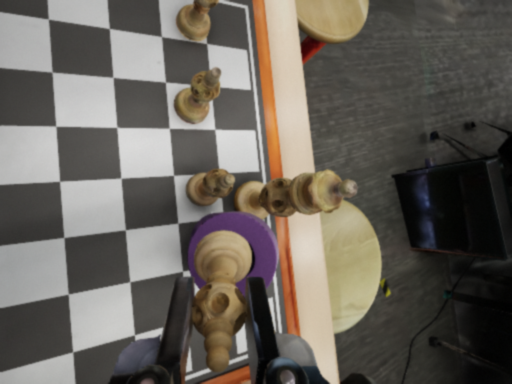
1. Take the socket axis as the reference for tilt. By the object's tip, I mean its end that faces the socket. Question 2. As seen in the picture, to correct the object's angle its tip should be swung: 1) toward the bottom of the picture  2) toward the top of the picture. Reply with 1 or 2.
1
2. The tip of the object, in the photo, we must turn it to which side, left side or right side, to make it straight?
right
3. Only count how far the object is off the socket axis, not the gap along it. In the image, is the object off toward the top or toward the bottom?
Top
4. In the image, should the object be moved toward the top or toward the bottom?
Bottom
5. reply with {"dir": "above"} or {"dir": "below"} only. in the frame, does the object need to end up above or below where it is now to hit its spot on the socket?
{"dir": "below"}
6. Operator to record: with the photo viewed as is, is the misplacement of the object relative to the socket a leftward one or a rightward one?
Rightward
